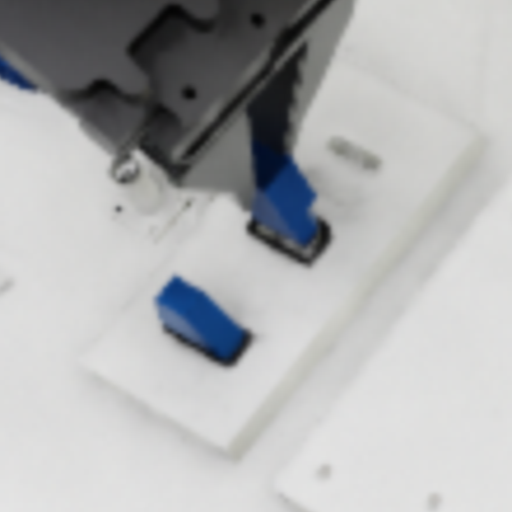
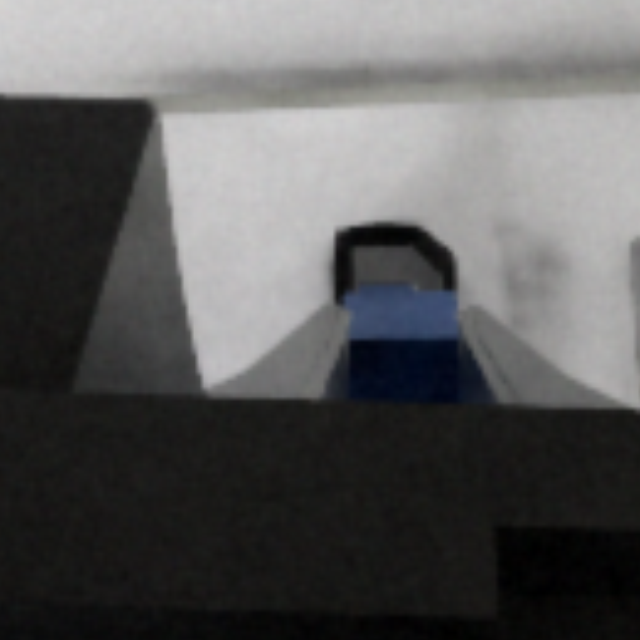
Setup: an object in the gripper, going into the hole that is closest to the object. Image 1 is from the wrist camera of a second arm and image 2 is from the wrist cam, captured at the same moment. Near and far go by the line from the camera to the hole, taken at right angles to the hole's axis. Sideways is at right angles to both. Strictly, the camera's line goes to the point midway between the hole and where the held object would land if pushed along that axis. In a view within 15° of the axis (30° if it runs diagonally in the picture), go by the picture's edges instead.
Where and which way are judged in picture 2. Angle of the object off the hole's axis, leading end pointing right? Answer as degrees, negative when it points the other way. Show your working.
Leading end at (401, 370)
10 mm back along its center line: (402, 405)
If it were straight, that would be at (404, 415)
The difference has a component of 1.6 px left
At about 9.77 px/mm, that's 1.6 / 9.77 = 0.2 mm
Its back end leans asin(0.2 / 10) = 1° that way, so its leading end points right
Answer: 1
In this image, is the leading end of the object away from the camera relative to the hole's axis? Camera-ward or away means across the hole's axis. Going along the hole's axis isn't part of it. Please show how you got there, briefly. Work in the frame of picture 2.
Picture 2: leading end at (401, 370), hole at (399, 334)
Picture 1: leading end at (291, 223), hole at (291, 229)
Let g be the gap along the axis, d the offset away from picture 2's camera, and s the offset to the right in picture 2
s ≈ -0.1 mm
In picture 2 it looks 3.3 mm out along the axis: 0.36 g + 0.93 d = 3.3
In picture 1 it looks 1.4 mm out along the axis: 0.65 g - 0.67 d + 0.37 s = 1.4
Solving: g = 4.2 mm, d = 1.9 mm
Answer: Yes
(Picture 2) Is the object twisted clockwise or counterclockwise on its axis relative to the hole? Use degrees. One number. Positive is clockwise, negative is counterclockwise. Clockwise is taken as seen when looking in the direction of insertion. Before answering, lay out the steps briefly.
Across its leading end, its midline runs from (360, 371) to (442, 370)
Matched to the hole, that would run from (360, 372) to (442, 369)
So it's rolled about 1° clockwise
Answer: 1
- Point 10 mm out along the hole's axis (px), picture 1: (278, 206)
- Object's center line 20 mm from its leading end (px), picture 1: (257, 172)
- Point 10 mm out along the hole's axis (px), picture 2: (402, 375)
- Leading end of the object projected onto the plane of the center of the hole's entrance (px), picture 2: (400, 354)
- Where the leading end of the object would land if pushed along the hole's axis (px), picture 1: (297, 232)
